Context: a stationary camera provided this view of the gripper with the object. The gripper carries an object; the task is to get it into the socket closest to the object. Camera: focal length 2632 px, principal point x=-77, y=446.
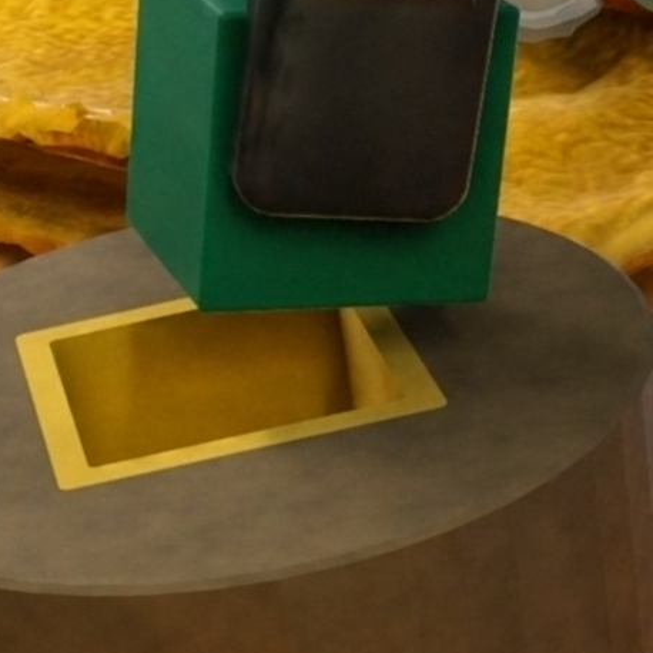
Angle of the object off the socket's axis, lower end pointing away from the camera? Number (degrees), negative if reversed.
-4
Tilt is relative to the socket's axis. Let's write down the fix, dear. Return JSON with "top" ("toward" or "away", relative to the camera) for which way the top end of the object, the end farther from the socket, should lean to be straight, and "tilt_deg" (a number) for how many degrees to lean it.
{"top": "toward", "tilt_deg": 4}
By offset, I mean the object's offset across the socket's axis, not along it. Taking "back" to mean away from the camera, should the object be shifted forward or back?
forward
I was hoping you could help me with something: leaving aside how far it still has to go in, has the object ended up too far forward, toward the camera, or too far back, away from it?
back
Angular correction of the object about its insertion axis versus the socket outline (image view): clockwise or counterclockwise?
clockwise
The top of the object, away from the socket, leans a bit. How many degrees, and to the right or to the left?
13° to the right
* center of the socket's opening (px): x=218, y=368
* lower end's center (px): x=299, y=261
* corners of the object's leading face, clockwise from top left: x=123, y=221, x=388, y=212, x=490, y=304, x=200, y=316
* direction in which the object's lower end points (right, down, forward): [-0.02, 0.92, 0.39]
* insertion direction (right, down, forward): [0.20, 0.88, 0.44]
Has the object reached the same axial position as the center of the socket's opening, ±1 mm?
no
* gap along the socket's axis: 10 mm
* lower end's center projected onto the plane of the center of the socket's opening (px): x=312, y=348
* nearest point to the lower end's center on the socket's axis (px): x=203, y=282
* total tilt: 13°
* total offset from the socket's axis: 10 mm
